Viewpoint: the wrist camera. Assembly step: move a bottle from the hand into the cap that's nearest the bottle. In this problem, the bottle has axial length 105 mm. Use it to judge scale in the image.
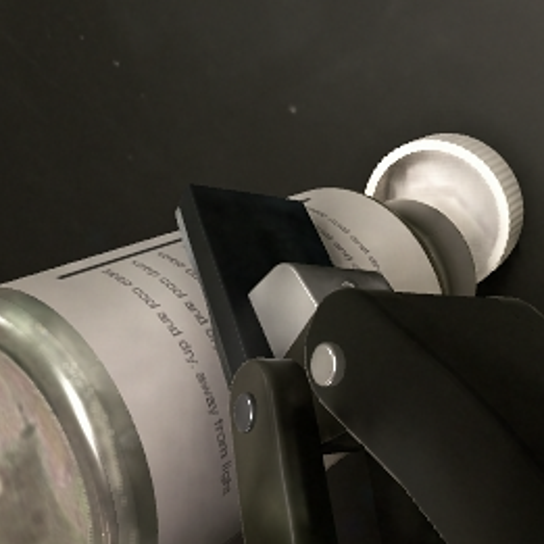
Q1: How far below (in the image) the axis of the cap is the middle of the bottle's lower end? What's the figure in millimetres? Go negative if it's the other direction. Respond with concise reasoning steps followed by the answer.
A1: Leading end at (411, 270), cap at (433, 217)
Gap along the axis ≈ 16.6 mm
Pushed straight in, it lands at (436, 252)
Its miss has a component of 34.7 px toward the bottom of the picture
Scale that way ≈ 3.81 px/mm
Offset = 34.7 / 3.81 = 9.1 mm
Answer: 9.1
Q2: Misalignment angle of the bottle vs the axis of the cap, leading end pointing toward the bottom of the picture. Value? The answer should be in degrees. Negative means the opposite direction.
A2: -1
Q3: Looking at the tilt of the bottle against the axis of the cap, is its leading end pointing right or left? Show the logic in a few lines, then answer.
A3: Leading end at (411, 270)
50 mm back along its center line: (269, 341)
If it were straight, that would be at (307, 345)
The difference has a component of 40.2 px left
At about 4.72 px/mm, that's 40.2 / 4.72 = 8.5 mm
Its rear end leans asin(8.5 / 50) = 10° that way, so its leading end points right
Answer: Right
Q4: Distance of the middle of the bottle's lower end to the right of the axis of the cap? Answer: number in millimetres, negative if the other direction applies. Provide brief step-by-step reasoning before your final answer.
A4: Leading end at (411, 270), cap at (433, 217)
Gap along the axis ≈ 16.6 mm
Pushed straight in, it lands at (436, 252)
Its miss has a component of 3.4 px right
Scale that way ≈ 3.71 px/mm
Offset = 3.4 / 3.71 = 0.9 mm
Answer: 0.9
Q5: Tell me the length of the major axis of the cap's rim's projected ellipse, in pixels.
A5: 138 px
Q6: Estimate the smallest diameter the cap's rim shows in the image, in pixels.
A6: 124 px
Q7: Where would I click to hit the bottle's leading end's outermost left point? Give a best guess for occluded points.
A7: (352, 258)
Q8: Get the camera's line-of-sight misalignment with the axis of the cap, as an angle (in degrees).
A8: 25°
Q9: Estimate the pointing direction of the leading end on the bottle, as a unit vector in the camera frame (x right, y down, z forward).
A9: [0.56, -0.18, 0.81]
